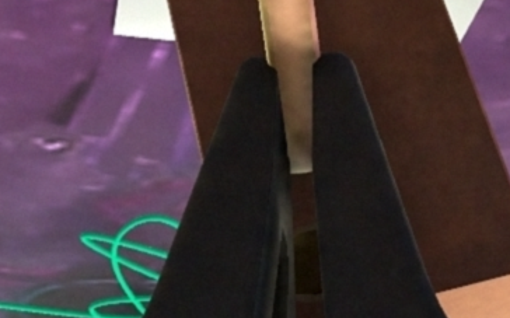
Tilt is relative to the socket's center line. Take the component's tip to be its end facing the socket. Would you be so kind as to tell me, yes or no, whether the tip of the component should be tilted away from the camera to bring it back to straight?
Yes

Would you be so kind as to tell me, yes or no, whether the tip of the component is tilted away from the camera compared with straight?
No

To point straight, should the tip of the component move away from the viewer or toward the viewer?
away

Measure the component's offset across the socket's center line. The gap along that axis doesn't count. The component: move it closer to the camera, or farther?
Closer

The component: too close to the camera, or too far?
Too far

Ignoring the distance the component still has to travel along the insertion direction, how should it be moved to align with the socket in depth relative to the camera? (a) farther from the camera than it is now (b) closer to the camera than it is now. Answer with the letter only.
b

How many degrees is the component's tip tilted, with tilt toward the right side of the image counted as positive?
1.5°

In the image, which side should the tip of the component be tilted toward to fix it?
Left
